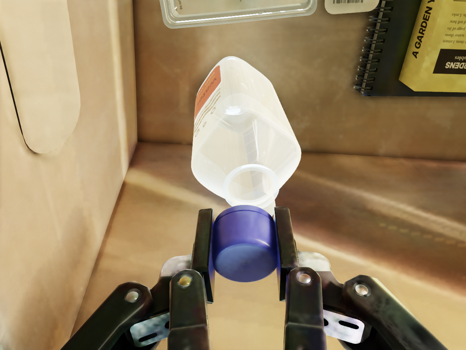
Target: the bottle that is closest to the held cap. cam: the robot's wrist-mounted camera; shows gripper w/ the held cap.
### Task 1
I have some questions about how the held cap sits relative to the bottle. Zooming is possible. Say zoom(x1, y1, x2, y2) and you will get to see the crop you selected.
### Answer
zoom(140, 130, 300, 290)
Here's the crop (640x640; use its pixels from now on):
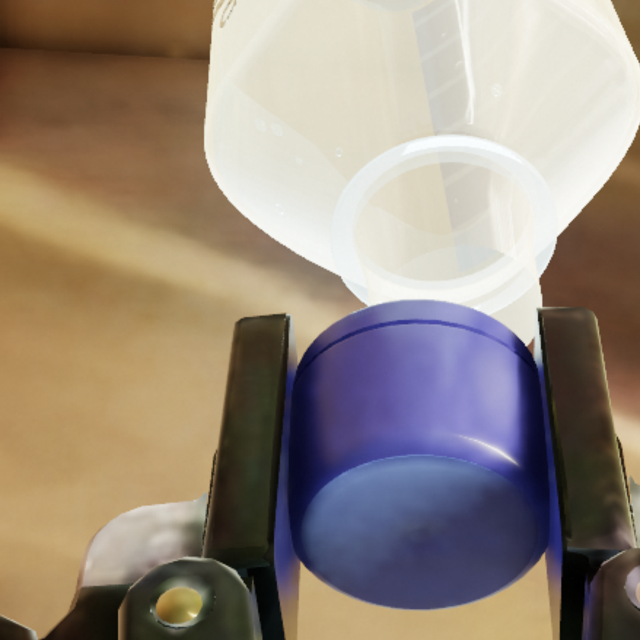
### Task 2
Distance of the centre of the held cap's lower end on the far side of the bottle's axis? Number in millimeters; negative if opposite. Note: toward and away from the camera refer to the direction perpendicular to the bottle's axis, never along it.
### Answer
-9
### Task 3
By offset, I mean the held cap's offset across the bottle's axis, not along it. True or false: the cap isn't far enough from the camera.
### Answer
True
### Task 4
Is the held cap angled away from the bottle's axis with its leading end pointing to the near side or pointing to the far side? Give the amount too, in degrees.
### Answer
3° to the near side
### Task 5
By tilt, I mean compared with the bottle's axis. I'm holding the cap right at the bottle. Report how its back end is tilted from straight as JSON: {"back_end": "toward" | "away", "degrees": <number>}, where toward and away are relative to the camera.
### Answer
{"back_end": "away", "degrees": 3}
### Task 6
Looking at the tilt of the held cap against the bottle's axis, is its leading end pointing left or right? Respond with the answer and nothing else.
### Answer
right
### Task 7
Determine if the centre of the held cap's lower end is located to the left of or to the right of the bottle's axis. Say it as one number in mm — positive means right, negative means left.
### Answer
-7
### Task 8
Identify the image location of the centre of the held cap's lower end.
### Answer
[417, 387]
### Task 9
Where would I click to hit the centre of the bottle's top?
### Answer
[458, 315]
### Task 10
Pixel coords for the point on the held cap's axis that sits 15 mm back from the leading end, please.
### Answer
[418, 485]
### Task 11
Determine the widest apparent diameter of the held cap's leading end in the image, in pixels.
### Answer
247
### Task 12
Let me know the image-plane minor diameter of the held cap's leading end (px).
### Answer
176
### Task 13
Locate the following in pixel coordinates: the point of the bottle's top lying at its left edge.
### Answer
[373, 328]
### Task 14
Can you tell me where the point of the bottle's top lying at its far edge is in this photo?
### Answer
[467, 379]
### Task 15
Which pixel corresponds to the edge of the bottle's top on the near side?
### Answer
[448, 246]
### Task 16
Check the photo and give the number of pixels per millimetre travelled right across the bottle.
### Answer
7.4
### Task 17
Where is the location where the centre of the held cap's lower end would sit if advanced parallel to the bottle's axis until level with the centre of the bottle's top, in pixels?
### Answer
[402, 271]
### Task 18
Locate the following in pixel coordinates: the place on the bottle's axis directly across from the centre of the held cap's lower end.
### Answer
[479, 433]
